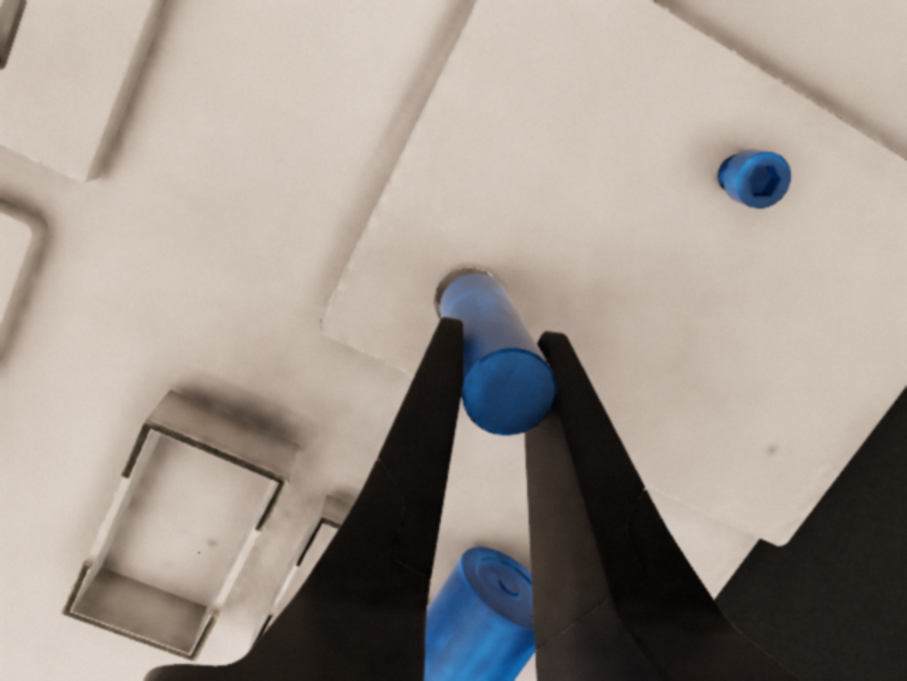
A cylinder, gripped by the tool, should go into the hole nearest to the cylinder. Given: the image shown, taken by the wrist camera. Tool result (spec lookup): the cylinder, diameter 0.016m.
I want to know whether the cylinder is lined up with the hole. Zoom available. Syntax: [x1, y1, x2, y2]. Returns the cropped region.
[310, 180, 570, 440]
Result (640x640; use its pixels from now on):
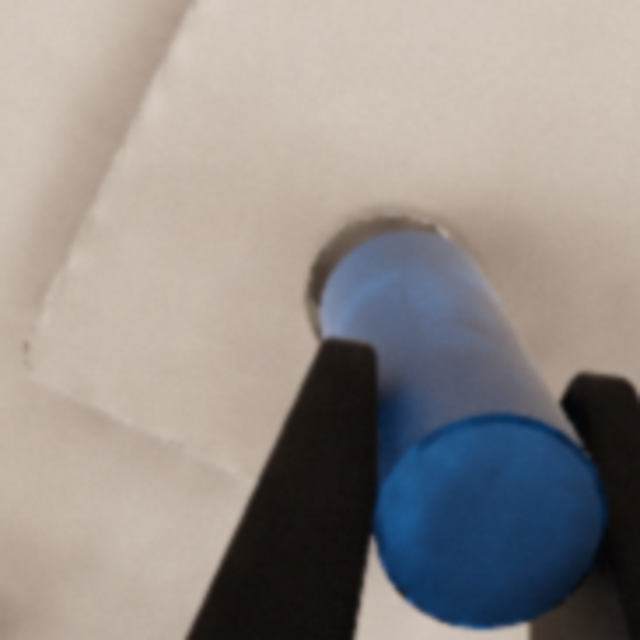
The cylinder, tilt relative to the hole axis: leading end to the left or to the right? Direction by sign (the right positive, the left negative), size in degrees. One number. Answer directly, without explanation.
-1.8
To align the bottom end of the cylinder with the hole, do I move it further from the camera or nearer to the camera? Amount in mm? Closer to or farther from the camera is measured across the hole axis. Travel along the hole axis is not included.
Further, 4.0 mm
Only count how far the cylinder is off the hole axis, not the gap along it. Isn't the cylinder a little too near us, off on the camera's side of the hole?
Yes
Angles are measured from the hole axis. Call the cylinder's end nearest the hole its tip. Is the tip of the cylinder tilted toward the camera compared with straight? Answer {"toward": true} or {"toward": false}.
{"toward": true}
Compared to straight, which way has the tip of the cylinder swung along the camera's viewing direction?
Toward the camera
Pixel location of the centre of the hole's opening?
(390, 297)
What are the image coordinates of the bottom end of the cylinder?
(405, 311)
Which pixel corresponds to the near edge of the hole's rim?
(368, 219)
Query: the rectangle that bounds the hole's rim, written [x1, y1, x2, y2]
[307, 216, 473, 376]
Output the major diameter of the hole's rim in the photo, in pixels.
167 px
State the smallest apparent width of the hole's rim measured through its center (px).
158 px
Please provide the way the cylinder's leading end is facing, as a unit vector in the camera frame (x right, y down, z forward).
[-0.09, -0.34, 0.94]
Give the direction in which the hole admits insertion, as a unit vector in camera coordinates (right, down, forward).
[-0.05, -0.32, 0.94]
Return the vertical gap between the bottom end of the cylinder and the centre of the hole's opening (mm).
19.2 mm
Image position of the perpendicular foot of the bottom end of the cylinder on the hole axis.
(405, 354)
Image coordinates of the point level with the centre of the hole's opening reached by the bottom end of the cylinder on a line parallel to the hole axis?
(389, 258)
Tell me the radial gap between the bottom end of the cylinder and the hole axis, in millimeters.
4.2 mm
